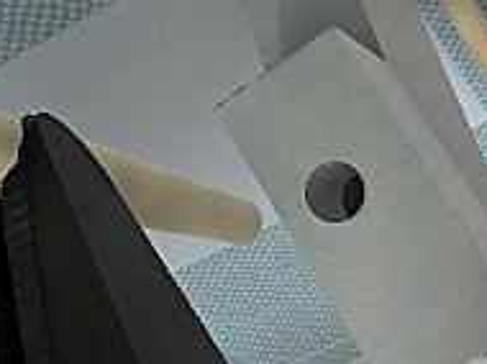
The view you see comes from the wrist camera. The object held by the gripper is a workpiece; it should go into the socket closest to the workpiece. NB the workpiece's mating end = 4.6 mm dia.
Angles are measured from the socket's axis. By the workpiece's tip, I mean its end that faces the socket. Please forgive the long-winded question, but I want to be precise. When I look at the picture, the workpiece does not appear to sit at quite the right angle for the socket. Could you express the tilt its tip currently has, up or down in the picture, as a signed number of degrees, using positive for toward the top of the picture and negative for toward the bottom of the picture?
-4°
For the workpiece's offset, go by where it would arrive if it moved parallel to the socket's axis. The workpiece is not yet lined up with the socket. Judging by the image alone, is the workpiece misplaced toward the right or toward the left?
Toward the left
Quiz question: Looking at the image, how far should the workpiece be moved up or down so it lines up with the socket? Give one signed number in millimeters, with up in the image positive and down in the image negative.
+4 mm
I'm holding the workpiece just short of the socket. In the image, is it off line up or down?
down
